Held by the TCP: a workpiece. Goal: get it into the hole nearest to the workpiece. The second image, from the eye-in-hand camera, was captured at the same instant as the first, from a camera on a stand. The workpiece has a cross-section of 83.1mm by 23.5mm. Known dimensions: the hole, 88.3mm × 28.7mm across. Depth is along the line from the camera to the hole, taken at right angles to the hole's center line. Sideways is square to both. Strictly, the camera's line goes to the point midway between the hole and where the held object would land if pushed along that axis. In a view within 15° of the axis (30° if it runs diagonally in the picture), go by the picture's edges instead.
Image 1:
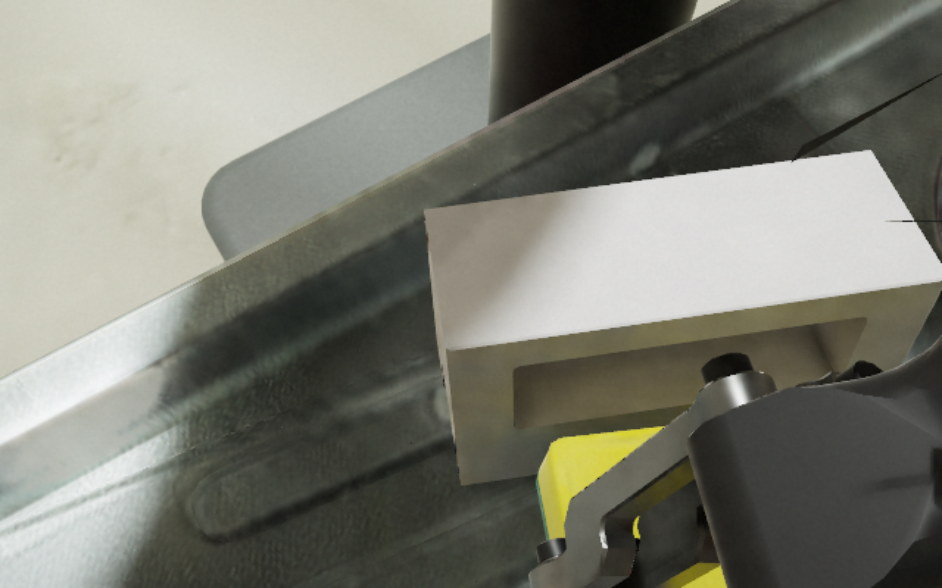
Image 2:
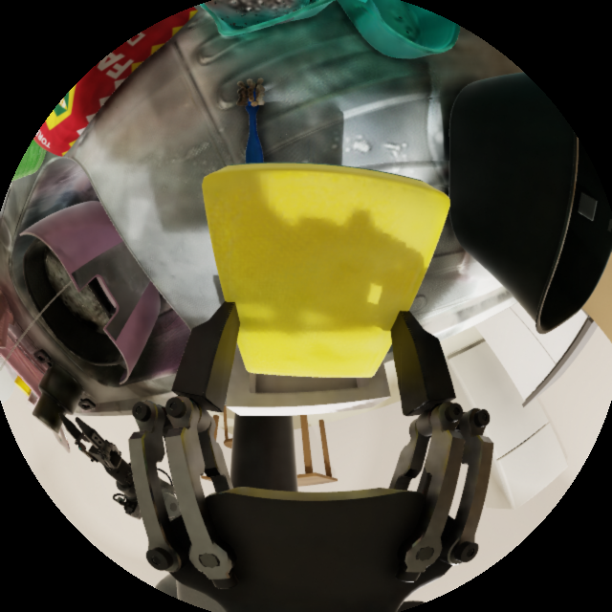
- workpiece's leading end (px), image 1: [705, 435]
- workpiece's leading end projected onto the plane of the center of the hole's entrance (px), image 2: [309, 370]
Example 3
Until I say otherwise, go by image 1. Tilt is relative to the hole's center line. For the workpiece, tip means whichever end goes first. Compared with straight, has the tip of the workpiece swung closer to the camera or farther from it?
closer
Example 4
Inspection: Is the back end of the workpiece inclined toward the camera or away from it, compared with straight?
The back end is inclined 10.3° away from the camera.
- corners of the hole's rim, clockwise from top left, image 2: [250, 356], [363, 351], [370, 386], [249, 393]
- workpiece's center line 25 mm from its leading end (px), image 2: [313, 339]
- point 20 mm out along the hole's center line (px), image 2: [312, 363]
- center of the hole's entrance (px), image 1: [685, 375]
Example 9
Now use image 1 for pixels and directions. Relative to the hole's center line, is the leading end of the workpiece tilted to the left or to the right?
right
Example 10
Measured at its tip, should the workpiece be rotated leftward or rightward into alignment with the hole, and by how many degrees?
Leftward, 3.2°
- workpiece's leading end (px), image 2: [310, 362]
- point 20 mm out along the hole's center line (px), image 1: [709, 443]
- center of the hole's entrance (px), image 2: [309, 373]
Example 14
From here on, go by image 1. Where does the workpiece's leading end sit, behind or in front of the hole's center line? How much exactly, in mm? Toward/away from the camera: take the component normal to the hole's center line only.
1.9 mm behind
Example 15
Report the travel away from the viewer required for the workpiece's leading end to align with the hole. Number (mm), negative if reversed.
-1.9
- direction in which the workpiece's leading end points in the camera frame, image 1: [-0.15, -0.86, 0.48]
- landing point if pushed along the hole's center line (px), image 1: [685, 379]
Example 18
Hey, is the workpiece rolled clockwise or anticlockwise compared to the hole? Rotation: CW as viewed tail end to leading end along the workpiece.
clockwise
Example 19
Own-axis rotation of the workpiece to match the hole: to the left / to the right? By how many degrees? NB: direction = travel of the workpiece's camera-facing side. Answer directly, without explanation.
6.2 deg left
